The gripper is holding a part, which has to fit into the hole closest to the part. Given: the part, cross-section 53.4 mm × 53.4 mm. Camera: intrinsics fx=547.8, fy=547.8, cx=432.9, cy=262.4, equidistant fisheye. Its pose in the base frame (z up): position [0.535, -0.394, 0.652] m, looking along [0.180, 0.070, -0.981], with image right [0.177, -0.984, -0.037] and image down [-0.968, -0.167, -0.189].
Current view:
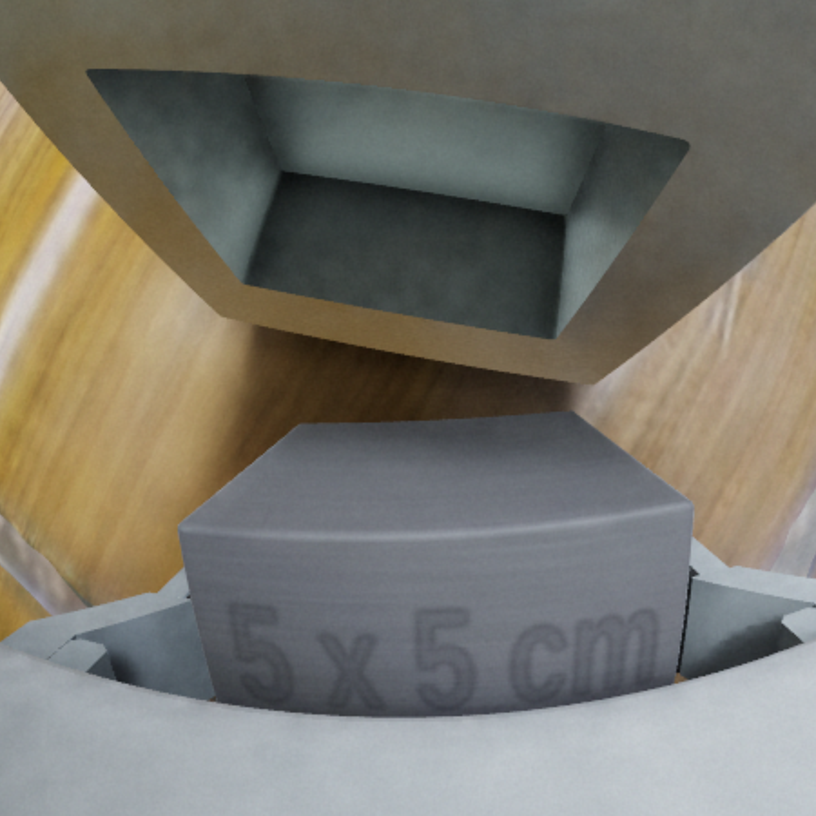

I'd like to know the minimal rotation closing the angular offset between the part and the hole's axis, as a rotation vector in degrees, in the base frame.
[-3, 20, -13]
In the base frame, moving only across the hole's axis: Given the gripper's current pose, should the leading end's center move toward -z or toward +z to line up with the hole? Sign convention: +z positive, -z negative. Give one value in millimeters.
16.2
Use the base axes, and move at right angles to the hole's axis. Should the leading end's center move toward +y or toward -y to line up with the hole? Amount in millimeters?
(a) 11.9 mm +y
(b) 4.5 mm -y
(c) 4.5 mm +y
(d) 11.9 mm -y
a
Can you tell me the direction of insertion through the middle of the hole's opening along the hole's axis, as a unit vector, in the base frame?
[0.97, 0.00, -0.23]
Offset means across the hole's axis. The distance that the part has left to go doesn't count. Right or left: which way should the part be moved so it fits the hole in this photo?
left
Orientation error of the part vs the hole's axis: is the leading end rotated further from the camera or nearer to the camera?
Nearer
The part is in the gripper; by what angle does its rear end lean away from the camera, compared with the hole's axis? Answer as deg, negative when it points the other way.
18.8
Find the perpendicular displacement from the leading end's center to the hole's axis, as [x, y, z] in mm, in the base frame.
[3.8, 11.9, 16.2]
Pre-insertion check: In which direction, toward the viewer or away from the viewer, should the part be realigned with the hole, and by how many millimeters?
Toward the viewer, 15.5 mm
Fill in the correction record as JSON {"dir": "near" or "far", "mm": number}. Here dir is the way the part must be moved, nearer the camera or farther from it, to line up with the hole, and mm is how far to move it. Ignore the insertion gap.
{"dir": "near", "mm": 15.5}
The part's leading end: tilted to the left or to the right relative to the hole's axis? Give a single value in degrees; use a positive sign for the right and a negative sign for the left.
-14.5
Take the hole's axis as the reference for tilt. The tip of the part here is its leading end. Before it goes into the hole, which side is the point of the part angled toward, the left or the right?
It's angled toward the left.
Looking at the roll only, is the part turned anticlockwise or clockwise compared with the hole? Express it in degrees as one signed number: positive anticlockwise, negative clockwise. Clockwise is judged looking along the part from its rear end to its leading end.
-0.6
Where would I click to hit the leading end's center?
(434, 457)
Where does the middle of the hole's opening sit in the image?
(378, 239)
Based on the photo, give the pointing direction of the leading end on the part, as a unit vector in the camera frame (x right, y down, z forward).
[-0.05, -1.00, 0.08]
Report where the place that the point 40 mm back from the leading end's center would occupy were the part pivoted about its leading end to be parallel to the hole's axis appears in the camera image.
(383, 716)
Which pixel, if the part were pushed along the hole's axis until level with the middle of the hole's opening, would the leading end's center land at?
(463, 300)
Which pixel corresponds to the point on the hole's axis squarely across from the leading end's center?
(333, 427)
